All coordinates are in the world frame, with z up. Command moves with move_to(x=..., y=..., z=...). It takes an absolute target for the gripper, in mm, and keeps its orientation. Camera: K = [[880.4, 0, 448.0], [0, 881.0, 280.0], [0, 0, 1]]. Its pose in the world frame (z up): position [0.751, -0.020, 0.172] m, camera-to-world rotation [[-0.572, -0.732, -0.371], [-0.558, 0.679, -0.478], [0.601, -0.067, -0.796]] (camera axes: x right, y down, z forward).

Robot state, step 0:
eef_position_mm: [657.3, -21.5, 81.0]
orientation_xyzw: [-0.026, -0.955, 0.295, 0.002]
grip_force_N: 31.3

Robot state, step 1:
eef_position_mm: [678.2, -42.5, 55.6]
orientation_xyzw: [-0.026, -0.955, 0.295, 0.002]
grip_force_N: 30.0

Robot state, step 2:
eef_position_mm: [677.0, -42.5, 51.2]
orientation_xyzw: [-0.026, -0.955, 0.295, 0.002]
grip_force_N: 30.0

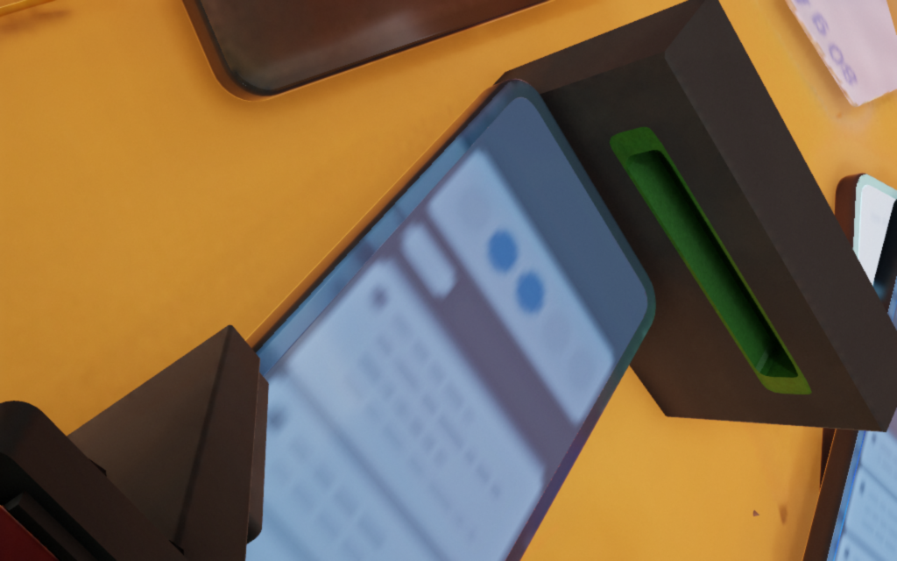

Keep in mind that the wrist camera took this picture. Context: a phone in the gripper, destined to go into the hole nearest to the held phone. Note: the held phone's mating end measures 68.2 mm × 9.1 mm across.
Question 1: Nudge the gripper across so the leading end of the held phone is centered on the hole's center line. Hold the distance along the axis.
move_to(x=646.4, y=-42.5, z=68.0)
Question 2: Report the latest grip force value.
30.0 N
